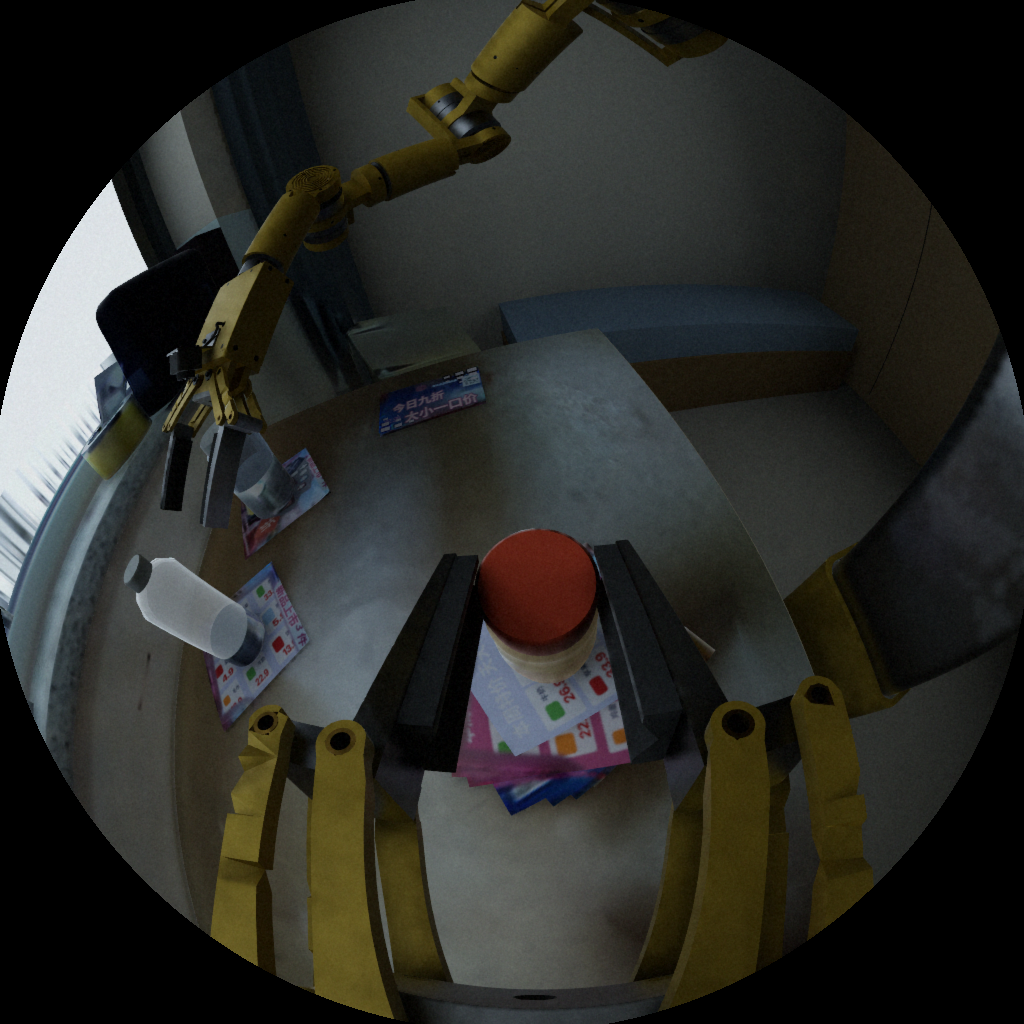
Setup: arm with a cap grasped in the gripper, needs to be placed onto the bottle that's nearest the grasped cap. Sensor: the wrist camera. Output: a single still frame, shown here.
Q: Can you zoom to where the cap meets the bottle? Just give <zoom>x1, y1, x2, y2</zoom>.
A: <zoom>370, 430, 640, 700</zoom>
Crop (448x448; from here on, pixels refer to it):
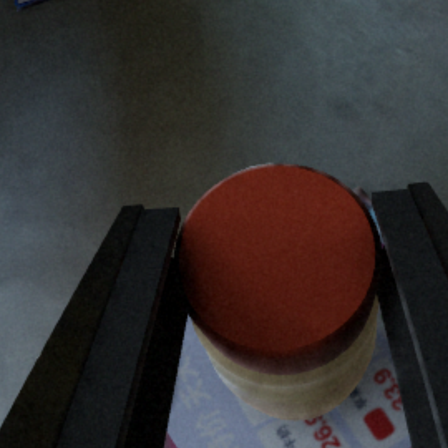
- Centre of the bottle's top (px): [269, 225]
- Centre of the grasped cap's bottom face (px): [282, 284]
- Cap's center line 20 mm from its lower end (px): [276, 253]
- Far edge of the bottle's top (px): [257, 164]
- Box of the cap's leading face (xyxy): [192, 202, 374, 374]
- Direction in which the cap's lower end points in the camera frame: [0.13, 0.52, 0.84]
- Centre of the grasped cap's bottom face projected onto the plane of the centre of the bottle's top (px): [284, 293]
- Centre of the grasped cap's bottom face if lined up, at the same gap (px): [267, 214]

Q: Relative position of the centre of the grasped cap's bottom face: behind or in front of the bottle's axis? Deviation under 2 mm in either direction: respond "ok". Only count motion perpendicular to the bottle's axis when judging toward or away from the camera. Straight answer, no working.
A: In front

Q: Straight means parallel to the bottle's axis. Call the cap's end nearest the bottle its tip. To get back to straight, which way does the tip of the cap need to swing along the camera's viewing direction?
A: Toward the camera

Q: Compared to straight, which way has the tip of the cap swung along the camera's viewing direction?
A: Away from the camera
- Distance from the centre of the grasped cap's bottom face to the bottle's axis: 18.0 mm
